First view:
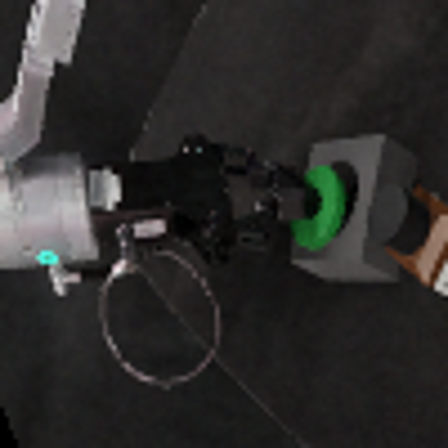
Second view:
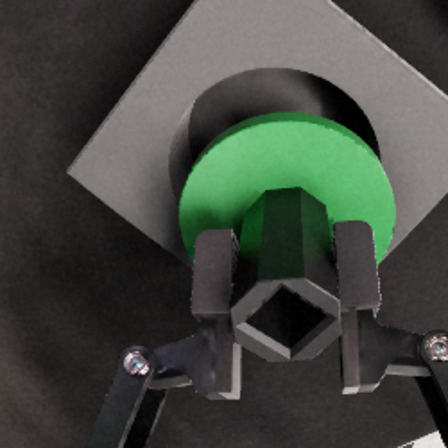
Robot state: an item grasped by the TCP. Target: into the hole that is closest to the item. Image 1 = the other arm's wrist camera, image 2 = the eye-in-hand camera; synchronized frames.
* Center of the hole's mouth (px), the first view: [332, 199]
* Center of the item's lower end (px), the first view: [321, 209]
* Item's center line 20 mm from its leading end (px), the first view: [299, 196]
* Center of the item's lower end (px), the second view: [286, 209]
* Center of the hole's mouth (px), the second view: [274, 171]
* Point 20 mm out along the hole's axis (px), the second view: [270, 204]
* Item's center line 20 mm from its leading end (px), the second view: [286, 248]
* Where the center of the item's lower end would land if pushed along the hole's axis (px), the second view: [287, 203]
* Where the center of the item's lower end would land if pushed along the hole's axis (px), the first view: [325, 212]
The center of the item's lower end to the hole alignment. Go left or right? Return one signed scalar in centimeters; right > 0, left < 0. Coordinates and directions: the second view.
-0.40
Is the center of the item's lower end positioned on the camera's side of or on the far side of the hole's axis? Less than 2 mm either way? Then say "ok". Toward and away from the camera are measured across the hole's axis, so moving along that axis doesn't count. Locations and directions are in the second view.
Far side
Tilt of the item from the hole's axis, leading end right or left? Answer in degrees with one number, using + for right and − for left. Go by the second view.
-1
